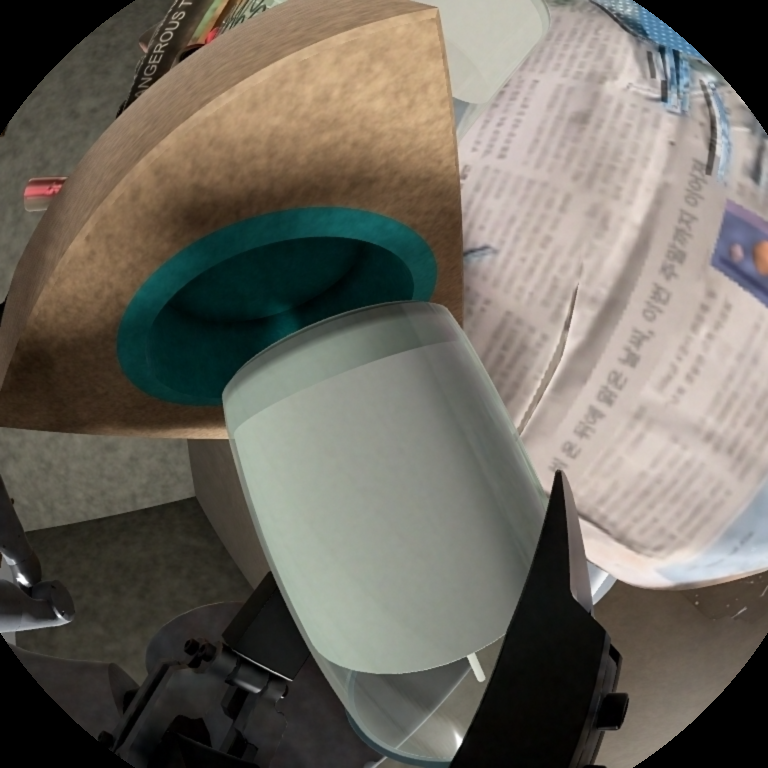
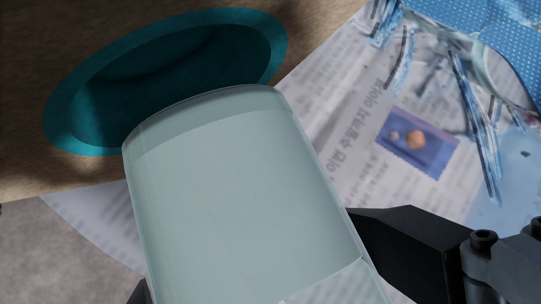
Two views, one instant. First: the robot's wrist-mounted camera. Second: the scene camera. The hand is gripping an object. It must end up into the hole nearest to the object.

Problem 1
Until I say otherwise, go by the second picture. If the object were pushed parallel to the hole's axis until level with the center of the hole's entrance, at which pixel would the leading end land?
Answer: (193, 99)
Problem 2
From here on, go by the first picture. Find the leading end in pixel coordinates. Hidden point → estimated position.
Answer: (337, 358)
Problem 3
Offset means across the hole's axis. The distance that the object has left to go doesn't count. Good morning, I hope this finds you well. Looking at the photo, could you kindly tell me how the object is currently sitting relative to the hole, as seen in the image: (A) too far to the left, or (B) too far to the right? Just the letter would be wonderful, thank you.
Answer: B
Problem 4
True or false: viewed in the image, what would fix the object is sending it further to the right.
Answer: False
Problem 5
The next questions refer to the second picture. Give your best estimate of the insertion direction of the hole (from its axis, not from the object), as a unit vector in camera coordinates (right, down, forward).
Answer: [-0.45, -0.86, 0.23]
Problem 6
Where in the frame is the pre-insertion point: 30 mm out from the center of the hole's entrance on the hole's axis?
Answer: (218, 181)
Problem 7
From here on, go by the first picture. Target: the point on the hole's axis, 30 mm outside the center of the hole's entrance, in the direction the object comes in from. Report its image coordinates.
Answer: (329, 466)
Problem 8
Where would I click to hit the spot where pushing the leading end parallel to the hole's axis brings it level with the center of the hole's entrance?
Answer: (325, 327)
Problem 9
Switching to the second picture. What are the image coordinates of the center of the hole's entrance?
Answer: (177, 94)
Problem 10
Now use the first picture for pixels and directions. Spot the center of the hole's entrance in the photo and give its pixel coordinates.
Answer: (286, 340)
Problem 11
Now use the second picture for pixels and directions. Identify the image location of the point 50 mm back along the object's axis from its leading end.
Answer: (260, 273)
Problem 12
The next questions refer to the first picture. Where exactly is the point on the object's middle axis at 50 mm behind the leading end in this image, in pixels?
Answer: (421, 561)
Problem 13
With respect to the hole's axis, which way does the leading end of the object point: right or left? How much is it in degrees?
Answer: left, 0.7°
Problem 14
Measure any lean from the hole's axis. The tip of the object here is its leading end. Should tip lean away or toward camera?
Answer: away
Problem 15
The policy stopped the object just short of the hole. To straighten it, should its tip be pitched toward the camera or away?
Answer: Its tip should be pitched away from the camera.
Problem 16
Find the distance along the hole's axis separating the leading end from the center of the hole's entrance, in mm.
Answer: 8.4 mm
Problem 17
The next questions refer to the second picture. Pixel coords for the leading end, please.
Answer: (204, 121)
